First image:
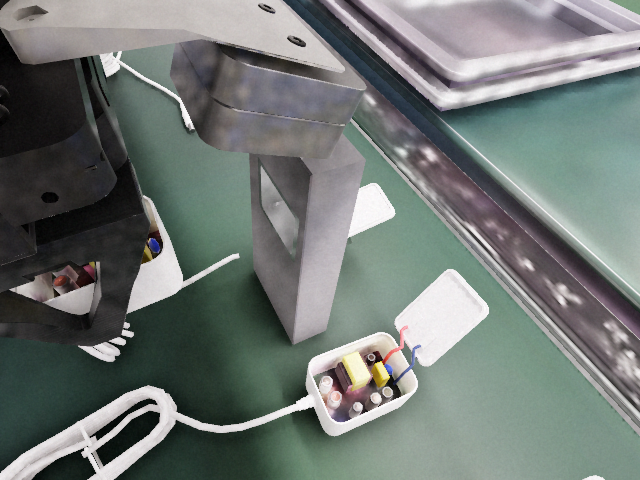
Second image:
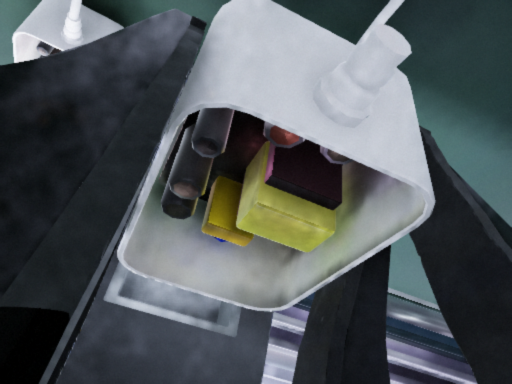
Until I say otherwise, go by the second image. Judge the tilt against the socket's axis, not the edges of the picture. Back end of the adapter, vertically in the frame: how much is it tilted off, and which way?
7°, up
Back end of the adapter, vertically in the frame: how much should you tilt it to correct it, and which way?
7°, down
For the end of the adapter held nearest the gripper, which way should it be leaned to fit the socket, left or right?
left
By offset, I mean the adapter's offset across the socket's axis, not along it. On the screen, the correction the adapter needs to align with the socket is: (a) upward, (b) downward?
(a) upward
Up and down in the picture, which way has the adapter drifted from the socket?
Down
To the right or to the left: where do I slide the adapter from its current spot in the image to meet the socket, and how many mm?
To the right, 5.3 mm
